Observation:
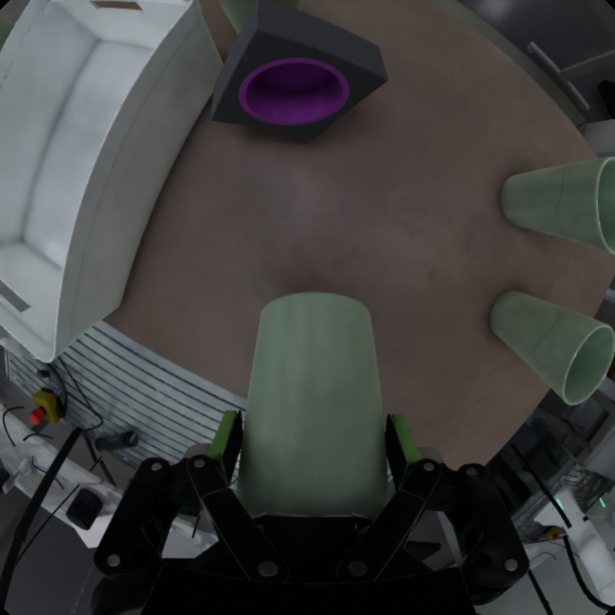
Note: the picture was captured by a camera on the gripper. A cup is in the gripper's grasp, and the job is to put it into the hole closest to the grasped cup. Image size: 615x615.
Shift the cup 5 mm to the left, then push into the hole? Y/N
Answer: No. Tilt the cup's back end 4 degrees to the right and 26 degrees further from the camera, pivoting on its leading end. Then make that move, and push it straight in.
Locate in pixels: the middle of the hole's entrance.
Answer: (294, 95)
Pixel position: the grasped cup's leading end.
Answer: (315, 316)
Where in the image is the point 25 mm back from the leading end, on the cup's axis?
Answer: (315, 355)
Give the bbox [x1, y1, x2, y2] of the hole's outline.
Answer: [245, 62, 342, 121]
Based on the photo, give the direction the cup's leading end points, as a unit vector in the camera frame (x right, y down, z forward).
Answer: [0.03, -0.90, 0.43]
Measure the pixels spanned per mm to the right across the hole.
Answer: 1.4
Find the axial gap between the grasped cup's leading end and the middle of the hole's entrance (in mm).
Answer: 163
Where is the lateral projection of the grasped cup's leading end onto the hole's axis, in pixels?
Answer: (308, 316)
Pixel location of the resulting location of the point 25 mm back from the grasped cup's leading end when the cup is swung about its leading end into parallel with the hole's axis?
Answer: (318, 356)
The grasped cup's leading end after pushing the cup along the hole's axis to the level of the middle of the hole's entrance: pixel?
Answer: (300, 95)
